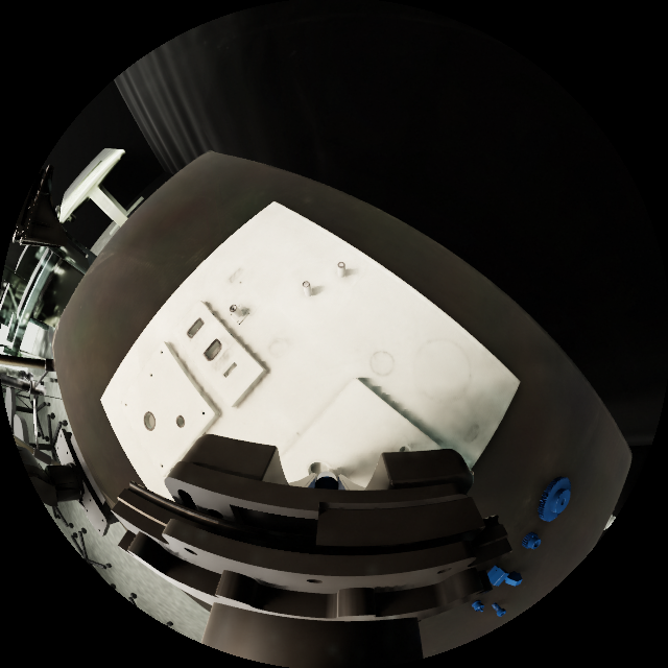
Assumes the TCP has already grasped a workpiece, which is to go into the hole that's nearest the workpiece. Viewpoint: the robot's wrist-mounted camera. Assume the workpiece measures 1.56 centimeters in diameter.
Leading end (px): (326, 480)
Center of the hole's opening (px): (318, 471)
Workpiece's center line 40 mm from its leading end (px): (326, 486)
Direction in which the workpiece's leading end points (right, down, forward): [-0.03, 0.50, 0.87]
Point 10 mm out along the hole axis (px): (317, 474)
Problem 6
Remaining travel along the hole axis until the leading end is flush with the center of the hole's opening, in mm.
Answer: Unclear from this far: probably 3 to 24 mm. A closer look would help.
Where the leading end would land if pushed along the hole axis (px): (327, 477)
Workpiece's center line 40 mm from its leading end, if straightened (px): (322, 498)
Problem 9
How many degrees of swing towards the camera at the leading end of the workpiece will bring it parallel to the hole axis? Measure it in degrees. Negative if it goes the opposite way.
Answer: 13
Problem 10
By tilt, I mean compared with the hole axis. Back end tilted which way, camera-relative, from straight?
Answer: Toward the camera.
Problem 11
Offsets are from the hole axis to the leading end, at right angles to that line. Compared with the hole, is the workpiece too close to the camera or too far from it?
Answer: Too far
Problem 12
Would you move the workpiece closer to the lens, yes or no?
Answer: Yes
